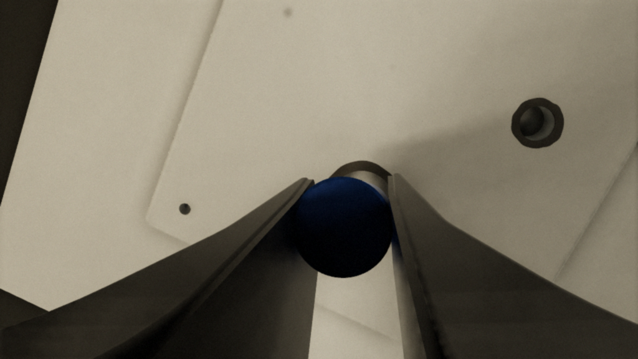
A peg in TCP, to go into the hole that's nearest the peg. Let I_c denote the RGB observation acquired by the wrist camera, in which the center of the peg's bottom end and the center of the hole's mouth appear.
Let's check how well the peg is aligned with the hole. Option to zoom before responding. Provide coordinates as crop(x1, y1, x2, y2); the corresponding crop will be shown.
crop(210, 109, 460, 359)
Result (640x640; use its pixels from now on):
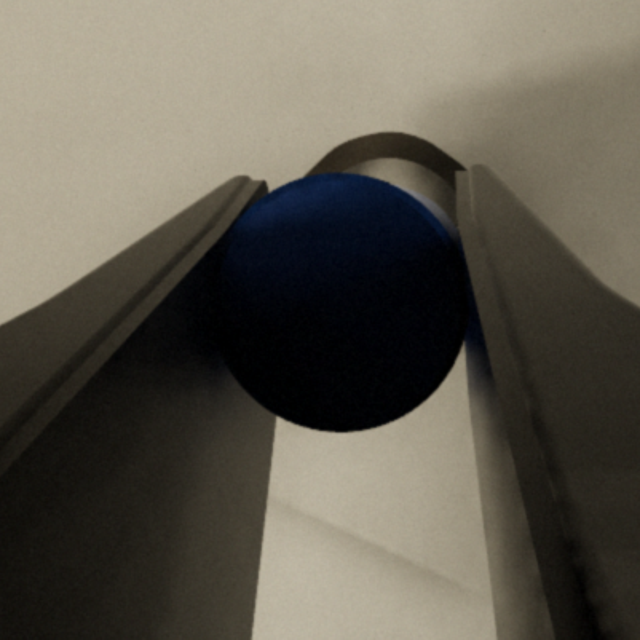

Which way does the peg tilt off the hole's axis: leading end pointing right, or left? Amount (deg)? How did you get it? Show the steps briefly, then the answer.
Leading end at (384,266)
30 mm back along its center line: (359,282)
If it were straight, that would be at (364,370)
The difference has a component of 7.0 px left
At about 13.02 px/mm, that's 7.0 / 13.02 = 0.5 mm
Its back end leans asin(0.5 / 30) = 1° that way, so its leading end points right
Answer: Right, 1°

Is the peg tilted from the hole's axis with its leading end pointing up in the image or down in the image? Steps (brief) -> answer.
Leading end at (384,266)
30 mm back along its center line: (359,282)
If it were straight, that would be at (364,370)
The difference has a component of 84.1 px up in the image
At about 12.44 px/mm, that's 84.1 / 12.44 = 6.8 mm
Its back end leans asin(6.8 / 30) = 13° that way, so its leading end points down in the image
Answer: Down

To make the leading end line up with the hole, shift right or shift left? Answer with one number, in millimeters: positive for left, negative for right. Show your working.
Leading end at (384,266), hole at (388,237)
Gap along the axis ≈ 9.9 mm
Pushed straight in, it lands at (388,241)
Its miss has a component of 0.5 px right
Scale that way ≈ 9.41 px/mm
Offset = 0.5 / 9.41 = 0.1 mm
Answer: 0.1

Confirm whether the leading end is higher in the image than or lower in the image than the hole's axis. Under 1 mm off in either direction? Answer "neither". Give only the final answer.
neither
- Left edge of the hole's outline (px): (308,234)
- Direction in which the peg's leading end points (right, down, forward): [0.14, 0.02, 0.99]
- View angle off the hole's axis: 15°
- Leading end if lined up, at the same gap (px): (383,261)
